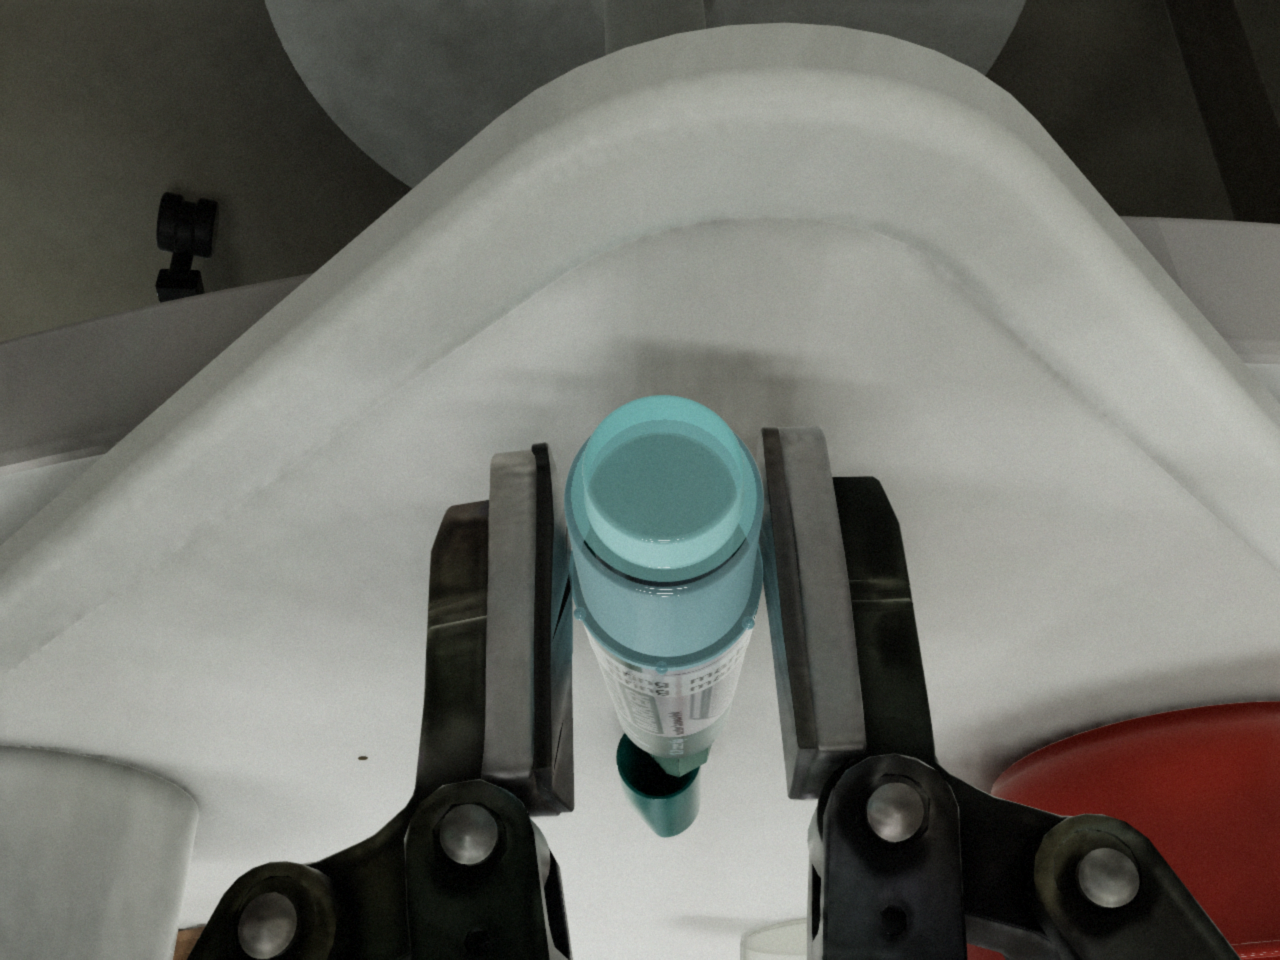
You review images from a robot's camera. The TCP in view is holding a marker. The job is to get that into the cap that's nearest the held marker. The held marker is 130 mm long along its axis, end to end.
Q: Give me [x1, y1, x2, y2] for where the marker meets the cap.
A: [490, 460, 870, 840]
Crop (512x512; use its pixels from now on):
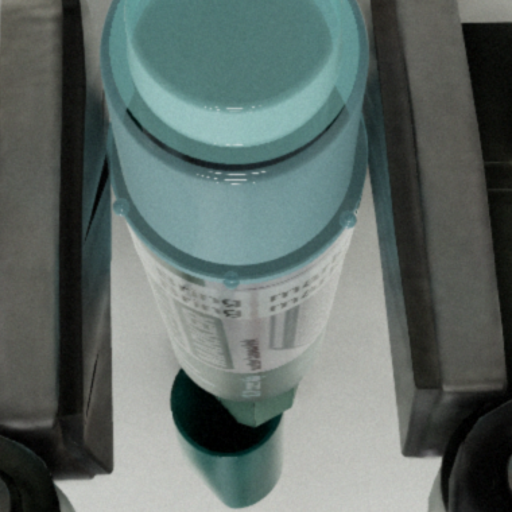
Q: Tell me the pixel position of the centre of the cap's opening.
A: (227, 399)
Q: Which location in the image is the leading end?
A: (249, 372)
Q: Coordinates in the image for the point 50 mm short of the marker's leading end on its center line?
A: (244, 286)
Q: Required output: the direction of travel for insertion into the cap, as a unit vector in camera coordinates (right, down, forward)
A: [0.04, 0.53, 0.85]
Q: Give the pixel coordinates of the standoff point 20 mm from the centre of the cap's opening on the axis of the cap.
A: (223, 353)
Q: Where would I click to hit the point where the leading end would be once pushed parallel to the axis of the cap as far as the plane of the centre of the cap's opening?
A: (251, 417)
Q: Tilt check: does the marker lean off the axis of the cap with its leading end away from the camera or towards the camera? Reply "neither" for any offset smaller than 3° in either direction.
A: Away
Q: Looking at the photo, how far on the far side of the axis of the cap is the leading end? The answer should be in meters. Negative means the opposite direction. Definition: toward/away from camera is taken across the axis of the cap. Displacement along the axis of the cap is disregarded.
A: -0.0031
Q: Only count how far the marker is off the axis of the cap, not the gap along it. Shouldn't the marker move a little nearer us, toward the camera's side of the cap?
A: No
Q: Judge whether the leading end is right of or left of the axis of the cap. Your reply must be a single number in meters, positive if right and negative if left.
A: 0.0035
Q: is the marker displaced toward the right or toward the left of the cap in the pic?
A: toward the right
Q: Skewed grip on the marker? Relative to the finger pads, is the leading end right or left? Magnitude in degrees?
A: Left, 1°
